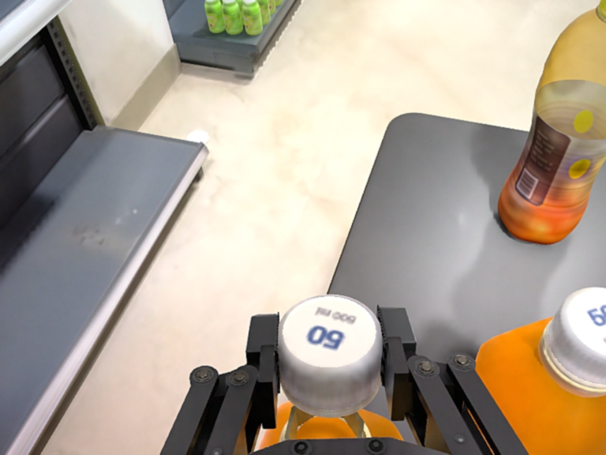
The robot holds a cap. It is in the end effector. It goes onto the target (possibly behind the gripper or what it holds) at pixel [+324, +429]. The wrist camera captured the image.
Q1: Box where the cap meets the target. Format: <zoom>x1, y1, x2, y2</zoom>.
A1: <zoom>200, 225, 430, 455</zoom>
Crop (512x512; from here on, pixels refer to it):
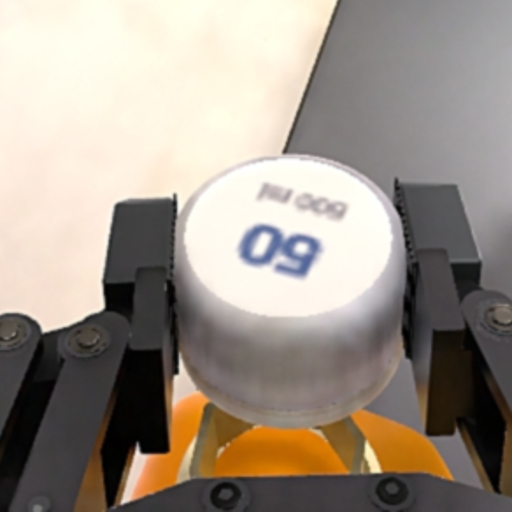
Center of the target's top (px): (277, 455)
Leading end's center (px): (290, 330)
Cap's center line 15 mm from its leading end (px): (288, 261)
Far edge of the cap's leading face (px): (286, 243)
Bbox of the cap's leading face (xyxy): [178, 243, 403, 430]
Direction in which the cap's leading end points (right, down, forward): [0.04, 0.79, 0.61]
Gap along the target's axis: 16.0 mm
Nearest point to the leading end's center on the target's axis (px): (275, 414)
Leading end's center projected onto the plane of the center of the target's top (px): (291, 374)
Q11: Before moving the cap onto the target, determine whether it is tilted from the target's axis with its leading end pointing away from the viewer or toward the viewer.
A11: Toward
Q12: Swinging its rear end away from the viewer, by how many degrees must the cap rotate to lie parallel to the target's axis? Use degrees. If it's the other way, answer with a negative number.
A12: -13.0
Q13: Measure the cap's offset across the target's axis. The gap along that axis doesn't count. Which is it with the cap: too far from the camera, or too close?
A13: Too far from the camera, 12.2 mm.
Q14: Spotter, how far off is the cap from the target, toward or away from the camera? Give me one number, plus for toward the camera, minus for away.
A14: -12.2 mm
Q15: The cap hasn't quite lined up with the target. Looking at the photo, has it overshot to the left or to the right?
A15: It has overshot to the right.
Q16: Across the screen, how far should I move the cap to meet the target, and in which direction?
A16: 2.5 mm to the left
